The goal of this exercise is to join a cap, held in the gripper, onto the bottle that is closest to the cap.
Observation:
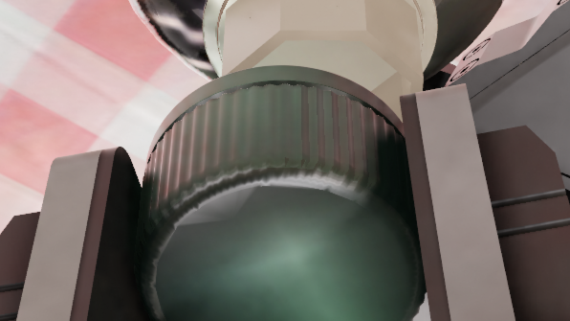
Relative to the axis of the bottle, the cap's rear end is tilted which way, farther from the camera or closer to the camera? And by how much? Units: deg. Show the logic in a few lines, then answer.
If it were straight, the cap would be seen about 42° from end-on
It's seen about 37° from end-on
Its rear end leans 42 - 37 = 5° closer to the camera, so its leading end points farther from the camera
Final answer: Closer, 5°

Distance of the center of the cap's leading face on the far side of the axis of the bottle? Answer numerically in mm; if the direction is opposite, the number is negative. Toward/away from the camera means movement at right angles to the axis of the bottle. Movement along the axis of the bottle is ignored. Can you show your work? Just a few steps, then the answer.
Leading end at [282, 180], bottle at [321, 111]
Gap along the axis ≈ 11.6 mm
Pushed straight on, it lands at [283, 112]
Its miss has a component of 1.4 px farther from the camera
Scale that way ≈ 6.77 px/mm
Offset = 1.4 / 6.77 = 0.2 mm
Final answer: 0.2
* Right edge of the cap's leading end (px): [418, 179]
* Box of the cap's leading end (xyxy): [146, 63, 419, 283]
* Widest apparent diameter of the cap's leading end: 273 px
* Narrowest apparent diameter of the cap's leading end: 219 px
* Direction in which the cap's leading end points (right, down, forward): [-0.02, -0.61, 0.79]
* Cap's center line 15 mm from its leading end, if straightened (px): [281, 280]
